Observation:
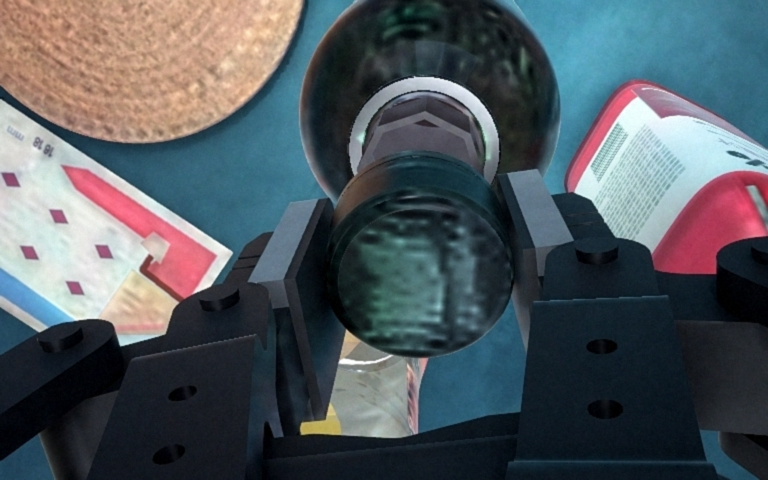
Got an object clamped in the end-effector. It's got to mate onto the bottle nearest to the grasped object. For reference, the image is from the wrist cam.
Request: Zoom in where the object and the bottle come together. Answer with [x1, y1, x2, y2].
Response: [200, 70, 560, 430]
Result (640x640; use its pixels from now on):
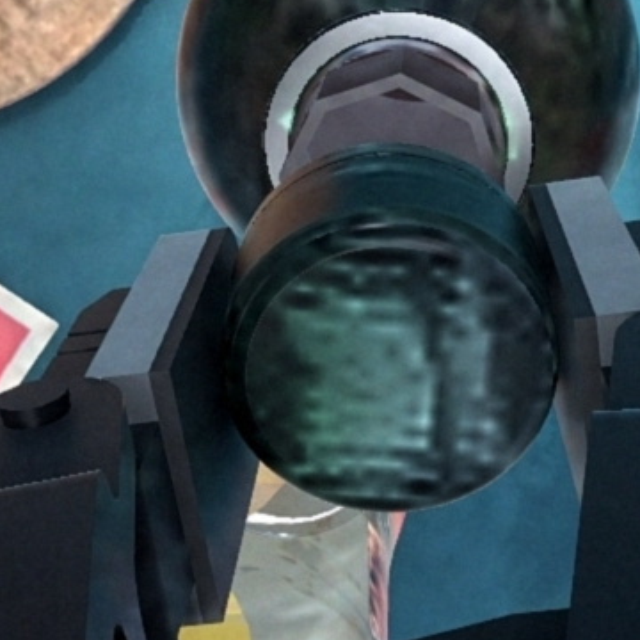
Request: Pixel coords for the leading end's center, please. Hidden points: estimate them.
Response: [387, 285]
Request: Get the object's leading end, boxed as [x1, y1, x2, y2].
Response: [235, 141, 540, 417]
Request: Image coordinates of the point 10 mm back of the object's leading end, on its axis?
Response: [388, 332]
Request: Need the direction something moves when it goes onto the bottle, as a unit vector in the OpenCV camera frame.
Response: [0.08, -0.35, 0.93]
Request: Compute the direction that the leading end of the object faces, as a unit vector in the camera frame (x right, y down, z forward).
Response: [0.03, -0.43, 0.90]
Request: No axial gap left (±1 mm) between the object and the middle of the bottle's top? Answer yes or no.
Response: no
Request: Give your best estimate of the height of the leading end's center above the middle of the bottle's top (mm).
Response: 17.9
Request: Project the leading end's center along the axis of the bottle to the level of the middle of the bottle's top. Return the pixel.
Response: [394, 228]
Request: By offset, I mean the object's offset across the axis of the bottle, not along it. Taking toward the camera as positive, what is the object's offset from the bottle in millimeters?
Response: -4.6 mm
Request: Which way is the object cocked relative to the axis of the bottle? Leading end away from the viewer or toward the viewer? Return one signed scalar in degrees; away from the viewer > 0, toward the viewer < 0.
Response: -4
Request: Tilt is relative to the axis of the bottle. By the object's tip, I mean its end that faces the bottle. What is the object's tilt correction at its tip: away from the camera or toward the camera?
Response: The tip needs 4° away from the camera.
